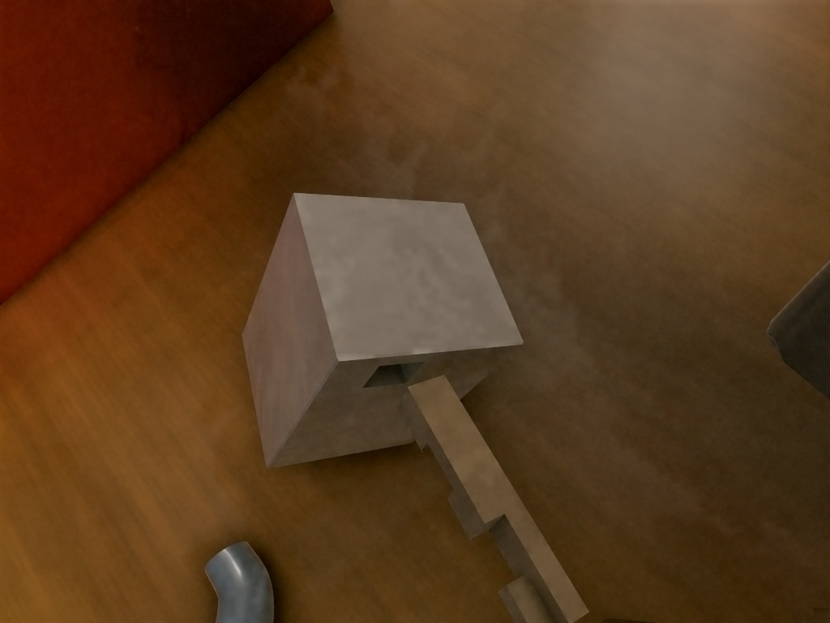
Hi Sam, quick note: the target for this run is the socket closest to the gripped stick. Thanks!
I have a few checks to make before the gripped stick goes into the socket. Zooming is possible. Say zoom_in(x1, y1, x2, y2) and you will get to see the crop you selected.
zoom_in(280, 300, 560, 580)
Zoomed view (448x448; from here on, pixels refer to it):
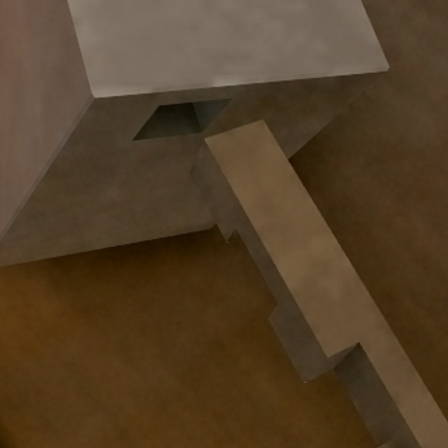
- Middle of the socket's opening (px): [181, 119]
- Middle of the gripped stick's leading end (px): [225, 146]
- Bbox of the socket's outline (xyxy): [131, 98, 233, 140]
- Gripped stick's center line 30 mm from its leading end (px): [342, 350]
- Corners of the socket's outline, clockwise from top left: [159, 105], [233, 98], [201, 132], [131, 140]
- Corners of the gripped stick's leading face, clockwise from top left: [204, 138], [262, 119], [245, 153], [189, 173]
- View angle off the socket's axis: 69°
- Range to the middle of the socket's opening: 12.6 cm
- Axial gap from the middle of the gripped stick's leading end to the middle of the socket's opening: 5.2 mm
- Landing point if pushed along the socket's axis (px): [214, 112]
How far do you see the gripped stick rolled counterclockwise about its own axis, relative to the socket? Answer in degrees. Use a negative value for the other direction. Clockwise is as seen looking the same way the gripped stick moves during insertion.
7
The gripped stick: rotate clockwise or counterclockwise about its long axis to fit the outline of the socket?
Clockwise
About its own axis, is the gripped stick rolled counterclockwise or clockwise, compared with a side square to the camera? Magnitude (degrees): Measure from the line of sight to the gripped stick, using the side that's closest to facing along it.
Clockwise, 29°
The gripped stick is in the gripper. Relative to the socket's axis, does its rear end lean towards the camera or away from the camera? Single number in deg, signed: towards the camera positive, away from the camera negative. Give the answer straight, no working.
4
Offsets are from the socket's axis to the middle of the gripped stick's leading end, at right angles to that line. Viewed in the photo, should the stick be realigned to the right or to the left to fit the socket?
Left
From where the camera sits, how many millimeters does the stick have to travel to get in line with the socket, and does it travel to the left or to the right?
4.6 mm, to the left
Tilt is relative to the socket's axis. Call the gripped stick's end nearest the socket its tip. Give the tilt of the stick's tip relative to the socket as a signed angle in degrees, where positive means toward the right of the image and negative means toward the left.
-11°
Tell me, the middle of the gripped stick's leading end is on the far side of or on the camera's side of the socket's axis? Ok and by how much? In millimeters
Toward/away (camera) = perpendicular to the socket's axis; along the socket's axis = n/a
Far side, 1.1 mm
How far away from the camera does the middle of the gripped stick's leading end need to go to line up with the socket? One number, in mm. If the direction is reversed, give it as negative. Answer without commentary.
-1.1
